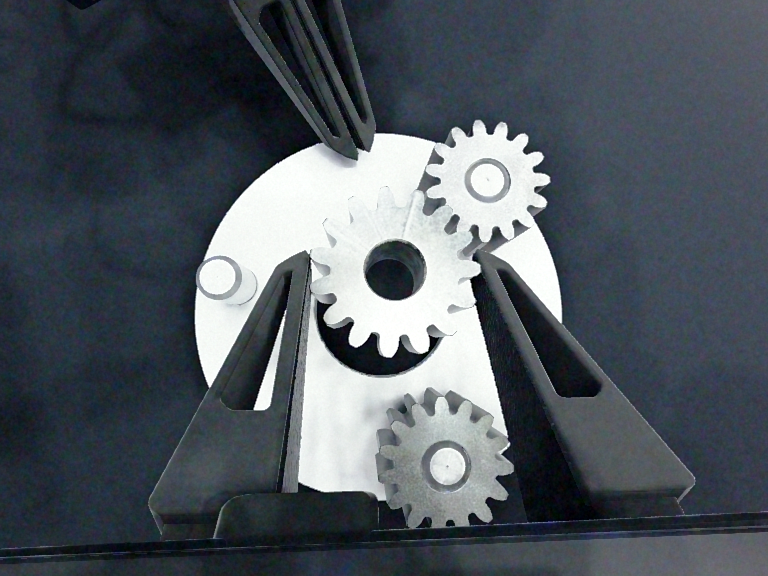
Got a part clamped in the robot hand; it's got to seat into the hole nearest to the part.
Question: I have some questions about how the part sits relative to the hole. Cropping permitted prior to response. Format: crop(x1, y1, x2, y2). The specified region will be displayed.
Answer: crop(290, 170, 550, 430)
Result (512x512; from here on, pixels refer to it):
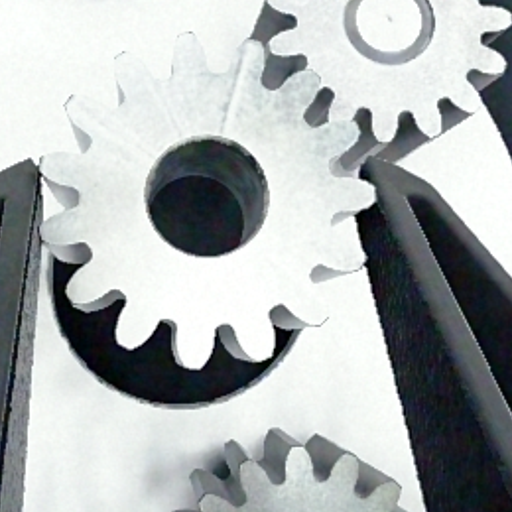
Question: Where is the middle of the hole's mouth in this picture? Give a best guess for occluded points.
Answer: (181, 273)
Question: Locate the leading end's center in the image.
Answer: (195, 223)
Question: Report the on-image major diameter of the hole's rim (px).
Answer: 265 px
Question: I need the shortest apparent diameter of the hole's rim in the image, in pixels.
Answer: 261 px
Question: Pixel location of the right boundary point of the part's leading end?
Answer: (332, 224)
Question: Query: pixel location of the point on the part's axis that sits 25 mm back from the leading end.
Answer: (206, 197)
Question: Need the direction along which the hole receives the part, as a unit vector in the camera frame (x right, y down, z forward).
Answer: [-0.05, 0.11, 0.99]
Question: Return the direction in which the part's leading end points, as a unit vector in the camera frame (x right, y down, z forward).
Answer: [-0.05, 0.12, 0.99]
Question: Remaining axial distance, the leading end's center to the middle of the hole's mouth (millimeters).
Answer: Hard to tell when looking along the axis: roughly 18 to 35 mm. A side view would settle it.
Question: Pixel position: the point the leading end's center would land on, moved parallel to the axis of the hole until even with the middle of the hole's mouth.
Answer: (184, 244)
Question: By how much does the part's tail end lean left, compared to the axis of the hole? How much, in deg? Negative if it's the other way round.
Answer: 0
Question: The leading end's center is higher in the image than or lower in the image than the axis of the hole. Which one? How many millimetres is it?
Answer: higher, 5.5 mm
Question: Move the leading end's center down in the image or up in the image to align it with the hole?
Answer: down
